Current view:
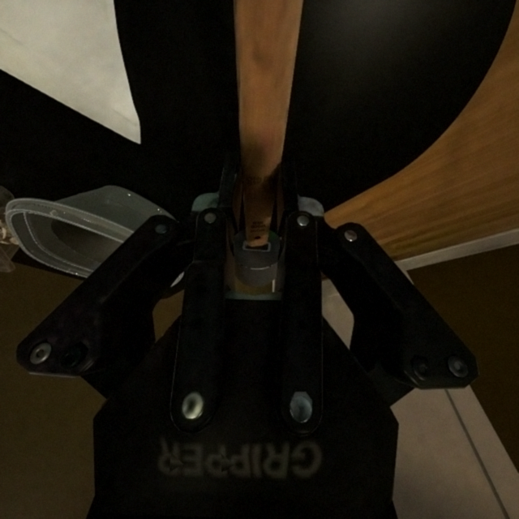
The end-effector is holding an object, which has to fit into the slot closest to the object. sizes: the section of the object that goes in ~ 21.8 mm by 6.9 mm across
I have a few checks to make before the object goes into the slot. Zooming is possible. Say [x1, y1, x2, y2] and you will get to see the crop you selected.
[220, 150, 330, 260]
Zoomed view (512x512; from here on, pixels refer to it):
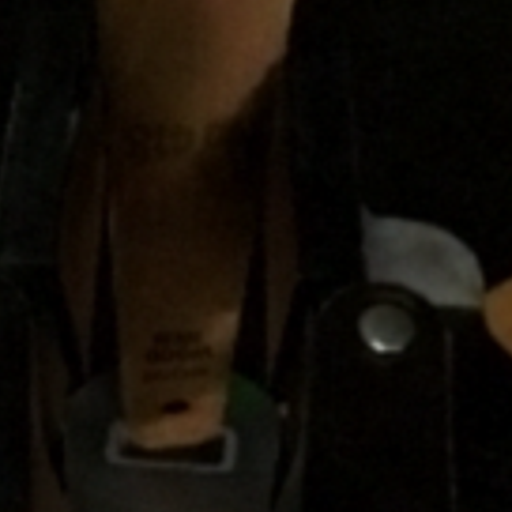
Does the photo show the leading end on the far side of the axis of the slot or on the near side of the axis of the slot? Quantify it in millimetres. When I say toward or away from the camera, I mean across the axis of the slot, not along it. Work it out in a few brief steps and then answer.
Leading end at (172, 435), slot at (171, 444)
Gap along the axis ≈ 3.5 mm
Pushed straight in, it lands at (171, 444)
Its miss has a component of 0.1 px to the far side
Scale that way ≈ 3.14 px/mm
Offset = 0.1 / 3.14 = 0.0 mm
Answer: 0.0 mm
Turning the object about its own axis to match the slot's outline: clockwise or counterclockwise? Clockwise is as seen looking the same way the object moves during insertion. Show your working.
Across its leading end, its midline runs from (144, 438) to (199, 432)
Matched to the slot, that would run from (144, 433) to (199, 438)
So it's rolled about 12° counterclockwise
Answer: Clockwise
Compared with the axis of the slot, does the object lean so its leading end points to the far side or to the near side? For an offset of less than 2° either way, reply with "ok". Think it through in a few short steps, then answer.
If it were straight, the object would be seen about 40° from end-on
It's seen about 25° from end-on
Its back end leans 40 - 25 = 15° to the near side, so its leading end points to the far side
Answer: Far side
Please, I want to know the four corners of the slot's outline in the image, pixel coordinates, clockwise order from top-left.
(121, 423), (226, 430), (224, 467), (115, 459)
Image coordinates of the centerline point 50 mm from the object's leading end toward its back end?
(177, 316)
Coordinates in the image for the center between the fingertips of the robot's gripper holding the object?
(188, 95)
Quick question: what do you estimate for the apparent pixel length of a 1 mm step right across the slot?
4.0
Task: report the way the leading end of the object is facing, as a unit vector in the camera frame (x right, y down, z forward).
[-0.04, 0.33, 0.94]
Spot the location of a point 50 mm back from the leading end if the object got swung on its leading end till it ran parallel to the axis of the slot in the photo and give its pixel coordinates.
(178, 261)
